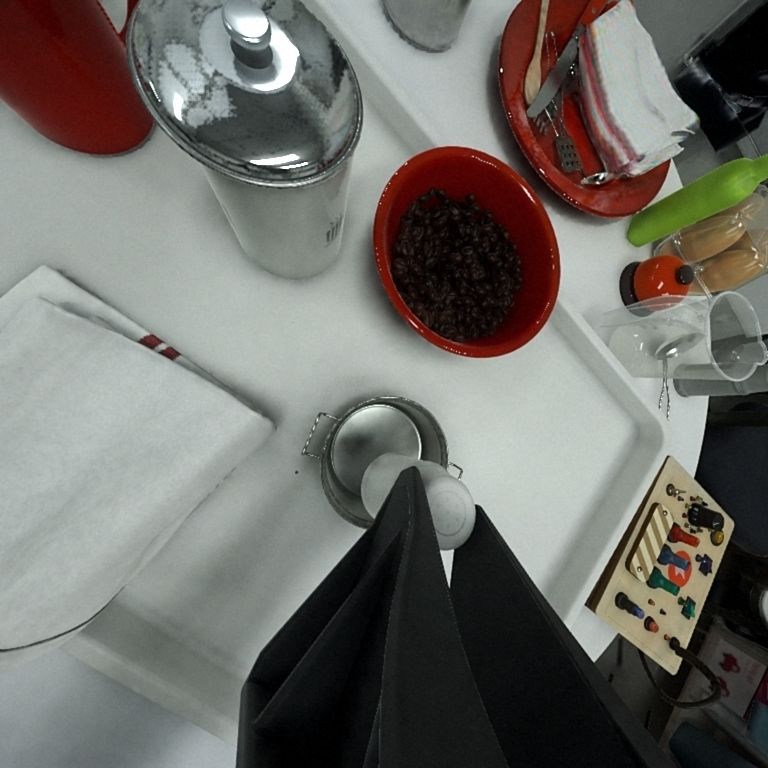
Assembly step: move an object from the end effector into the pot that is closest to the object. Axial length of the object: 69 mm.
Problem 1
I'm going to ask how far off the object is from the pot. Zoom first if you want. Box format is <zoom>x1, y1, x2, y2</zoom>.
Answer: <zoom>160, 370, 460, 670</zoom>
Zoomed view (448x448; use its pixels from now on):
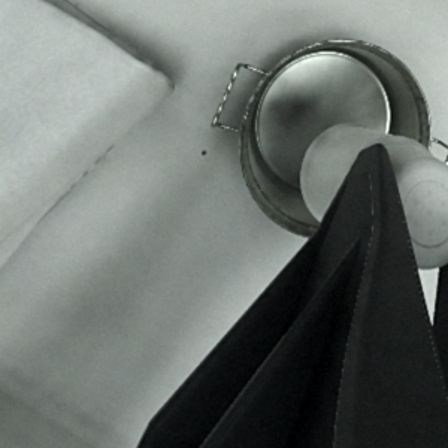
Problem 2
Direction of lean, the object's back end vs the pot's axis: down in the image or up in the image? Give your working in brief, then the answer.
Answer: Leading end at (349, 174)
50 mm back along its center line: (399, 198)
If it were straight, that would be at (394, 234)
The difference has a component of 33.6 px up in the image
At about 3.18 px/mm, that's 33.6 / 3.18 = 10.6 mm
Its back end leans asin(10.6 / 50) = 12° that way, so its leading end points down in the image
So: Up
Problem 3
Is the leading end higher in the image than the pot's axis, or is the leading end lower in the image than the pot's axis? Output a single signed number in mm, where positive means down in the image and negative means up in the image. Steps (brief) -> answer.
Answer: Leading end at (349, 174), pot at (342, 138)
Gap along the axis ≈ 16.1 mm
Pushed straight in, it lands at (339, 162)
Its miss has a component of 23.8 px down in the image
Scale that way ≈ 2.04 px/mm
Offset = 23.8 / 2.04 = 11.7 mm
So: +11.7
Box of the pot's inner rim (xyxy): [243, 42, 428, 237]
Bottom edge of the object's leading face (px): (352, 230)
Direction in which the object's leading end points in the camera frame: [-0.28, 0.24, 0.93]
